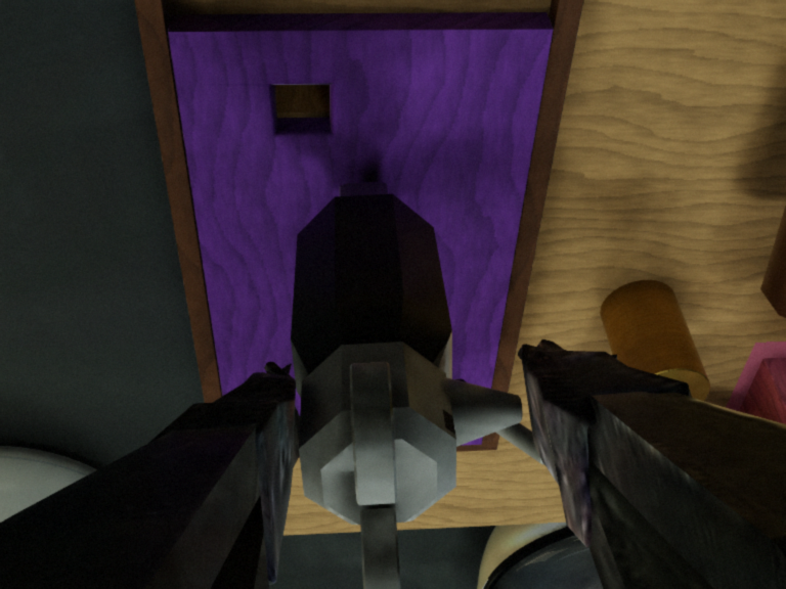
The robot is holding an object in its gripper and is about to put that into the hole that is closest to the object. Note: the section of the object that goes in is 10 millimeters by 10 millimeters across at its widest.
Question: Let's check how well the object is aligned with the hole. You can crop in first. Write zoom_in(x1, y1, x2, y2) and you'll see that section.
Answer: zoom_in(150, 0, 490, 340)
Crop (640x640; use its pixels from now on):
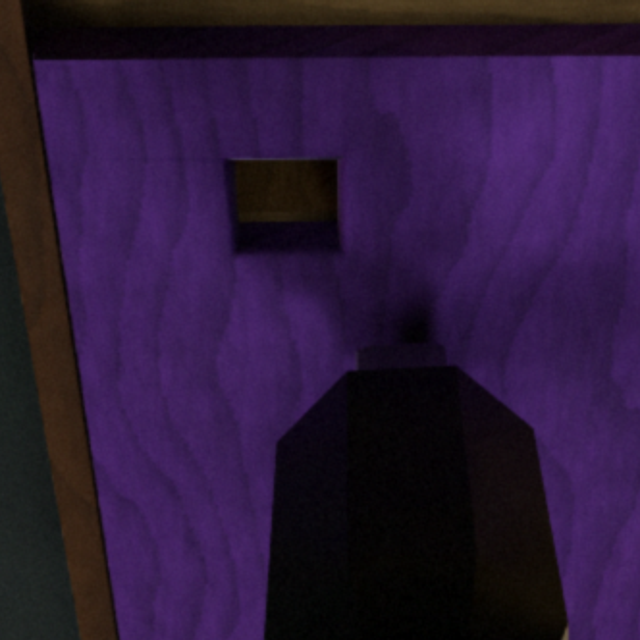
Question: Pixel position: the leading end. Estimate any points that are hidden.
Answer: (401, 371)
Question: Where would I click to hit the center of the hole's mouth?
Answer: (286, 208)
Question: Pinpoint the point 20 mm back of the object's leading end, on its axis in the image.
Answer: (406, 459)
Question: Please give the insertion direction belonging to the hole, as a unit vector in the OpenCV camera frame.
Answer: [-0.07, -0.71, 0.70]
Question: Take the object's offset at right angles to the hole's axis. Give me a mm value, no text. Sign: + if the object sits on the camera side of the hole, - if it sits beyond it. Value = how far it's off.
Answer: -20.3
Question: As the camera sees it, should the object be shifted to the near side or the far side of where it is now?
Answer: the near side
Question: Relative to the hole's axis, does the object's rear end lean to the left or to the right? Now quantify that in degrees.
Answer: 1.2° left
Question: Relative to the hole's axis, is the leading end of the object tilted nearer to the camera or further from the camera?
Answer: Further
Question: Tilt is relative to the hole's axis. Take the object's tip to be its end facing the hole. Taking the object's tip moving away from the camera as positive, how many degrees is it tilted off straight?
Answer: 12.2°
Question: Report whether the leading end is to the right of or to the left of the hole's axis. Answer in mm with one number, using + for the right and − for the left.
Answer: 11.8
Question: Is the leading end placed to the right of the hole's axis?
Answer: Yes
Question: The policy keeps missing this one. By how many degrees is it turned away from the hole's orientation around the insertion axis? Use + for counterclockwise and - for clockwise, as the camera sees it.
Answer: 3.2°
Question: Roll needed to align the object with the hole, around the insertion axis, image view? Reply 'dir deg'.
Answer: cw 3.2
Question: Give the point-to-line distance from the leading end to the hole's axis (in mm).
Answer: 23.5
